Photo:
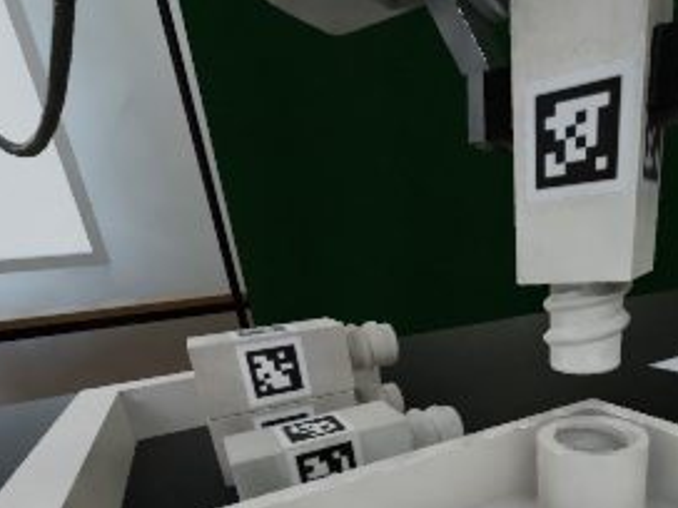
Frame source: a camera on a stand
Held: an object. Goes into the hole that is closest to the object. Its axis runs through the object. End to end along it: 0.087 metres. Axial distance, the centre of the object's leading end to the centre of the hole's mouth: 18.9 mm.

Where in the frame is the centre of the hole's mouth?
(593, 435)

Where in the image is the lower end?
(584, 366)

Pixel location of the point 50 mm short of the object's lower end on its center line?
(589, 180)

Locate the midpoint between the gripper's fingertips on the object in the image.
(587, 144)

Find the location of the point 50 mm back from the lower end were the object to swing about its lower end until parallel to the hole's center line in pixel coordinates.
(588, 180)

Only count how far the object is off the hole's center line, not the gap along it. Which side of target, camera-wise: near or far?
Far.

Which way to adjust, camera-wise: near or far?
Near.
